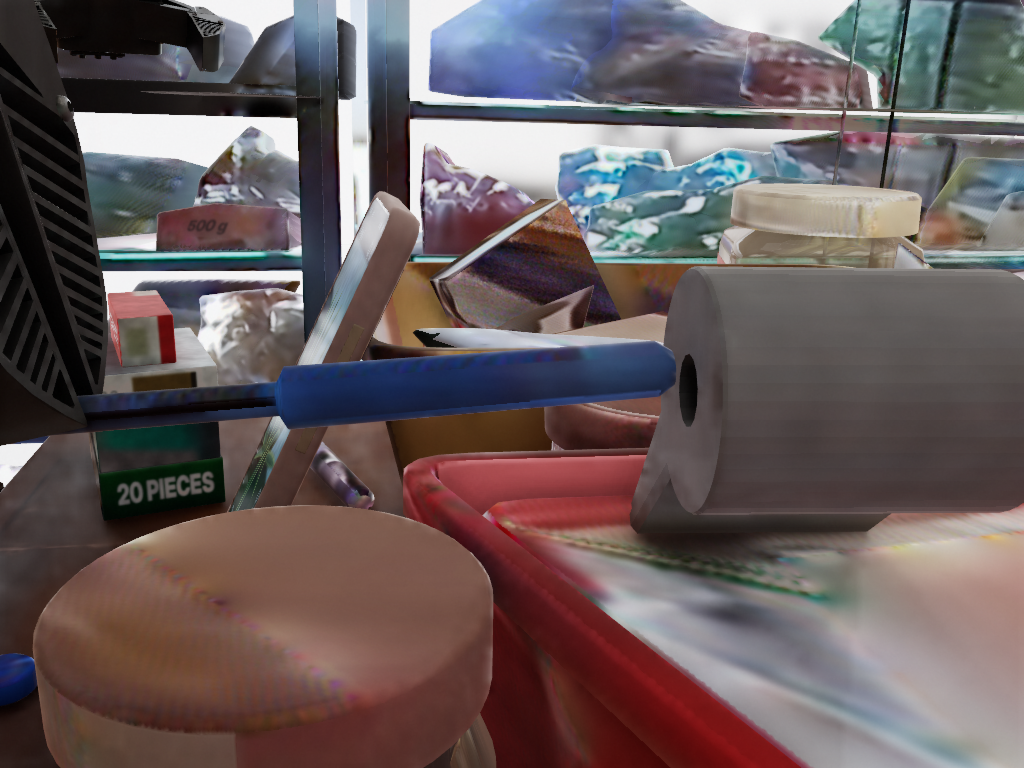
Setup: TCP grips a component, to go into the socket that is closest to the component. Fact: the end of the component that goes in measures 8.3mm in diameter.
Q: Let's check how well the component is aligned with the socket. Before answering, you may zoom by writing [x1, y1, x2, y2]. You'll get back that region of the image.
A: [480, 180, 810, 510]
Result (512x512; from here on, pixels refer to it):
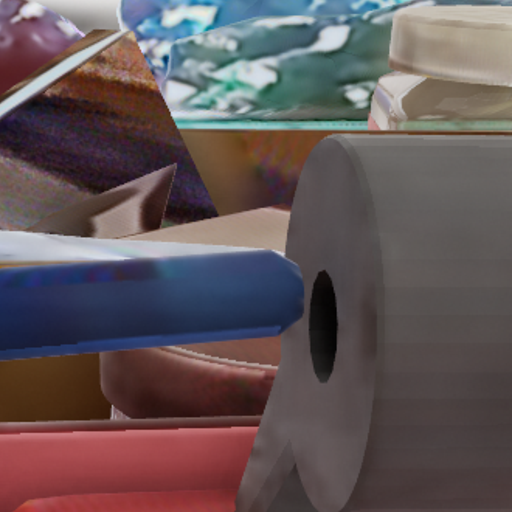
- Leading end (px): (297, 291)
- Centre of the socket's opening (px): (322, 326)
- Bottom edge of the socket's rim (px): (322, 383)
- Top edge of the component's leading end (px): (294, 252)
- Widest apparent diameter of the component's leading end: 76 px
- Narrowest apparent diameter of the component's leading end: 17 px
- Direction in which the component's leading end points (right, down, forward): [1.00, -0.08, 0.06]
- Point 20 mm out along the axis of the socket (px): (115, 326)
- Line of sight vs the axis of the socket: 76°
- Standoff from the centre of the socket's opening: 4.4 mm
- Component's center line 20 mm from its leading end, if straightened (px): (76, 290)
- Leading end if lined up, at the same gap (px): (277, 326)

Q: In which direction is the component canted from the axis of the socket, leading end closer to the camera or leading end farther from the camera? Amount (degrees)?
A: 0°

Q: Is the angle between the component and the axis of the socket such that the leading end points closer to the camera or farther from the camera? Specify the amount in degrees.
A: 0°

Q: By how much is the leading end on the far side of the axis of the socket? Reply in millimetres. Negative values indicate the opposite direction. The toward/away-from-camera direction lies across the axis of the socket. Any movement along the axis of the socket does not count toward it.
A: -8.3

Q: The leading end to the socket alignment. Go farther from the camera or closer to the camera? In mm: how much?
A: Farther, 8.3 mm

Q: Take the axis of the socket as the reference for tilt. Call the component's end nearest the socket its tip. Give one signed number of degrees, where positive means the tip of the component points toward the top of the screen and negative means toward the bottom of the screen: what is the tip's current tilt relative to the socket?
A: 5

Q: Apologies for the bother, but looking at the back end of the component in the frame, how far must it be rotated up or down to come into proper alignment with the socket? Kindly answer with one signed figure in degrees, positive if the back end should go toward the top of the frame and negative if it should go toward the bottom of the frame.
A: +5°
